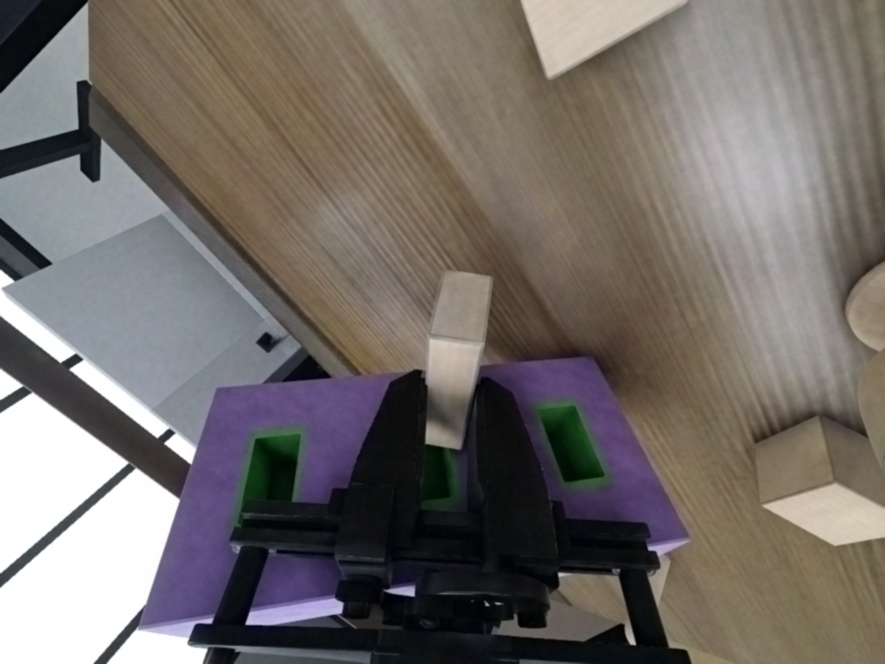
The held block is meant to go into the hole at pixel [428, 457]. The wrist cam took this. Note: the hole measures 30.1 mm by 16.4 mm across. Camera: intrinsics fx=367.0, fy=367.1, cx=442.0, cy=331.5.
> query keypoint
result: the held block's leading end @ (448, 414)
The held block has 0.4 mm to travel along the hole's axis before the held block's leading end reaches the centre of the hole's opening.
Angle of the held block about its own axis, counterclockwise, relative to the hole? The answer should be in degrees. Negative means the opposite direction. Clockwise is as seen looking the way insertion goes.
-17

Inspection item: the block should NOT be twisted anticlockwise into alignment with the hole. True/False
False

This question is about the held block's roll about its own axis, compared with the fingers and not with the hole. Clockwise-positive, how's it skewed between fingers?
+7°

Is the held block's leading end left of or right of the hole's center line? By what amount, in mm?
right, 5.8 mm

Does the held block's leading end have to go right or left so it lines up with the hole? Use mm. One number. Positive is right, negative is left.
-5.8

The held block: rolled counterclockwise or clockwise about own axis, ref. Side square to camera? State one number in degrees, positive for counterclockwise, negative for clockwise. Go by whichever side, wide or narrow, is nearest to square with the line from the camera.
-2

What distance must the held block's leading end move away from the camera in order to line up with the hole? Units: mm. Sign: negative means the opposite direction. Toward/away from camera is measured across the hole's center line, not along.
-18.4

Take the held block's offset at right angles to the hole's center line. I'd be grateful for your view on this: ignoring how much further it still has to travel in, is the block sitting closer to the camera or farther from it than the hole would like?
farther

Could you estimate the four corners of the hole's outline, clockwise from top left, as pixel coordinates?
(403, 423), (444, 418), (457, 496), (410, 502)

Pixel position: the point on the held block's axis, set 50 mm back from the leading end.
(459, 329)

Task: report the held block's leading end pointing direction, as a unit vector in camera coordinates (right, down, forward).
[-0.06, 0.68, 0.73]

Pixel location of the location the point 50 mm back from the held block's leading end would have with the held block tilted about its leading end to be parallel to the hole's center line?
(458, 329)

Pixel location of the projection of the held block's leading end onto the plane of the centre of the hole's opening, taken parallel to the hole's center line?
(448, 414)
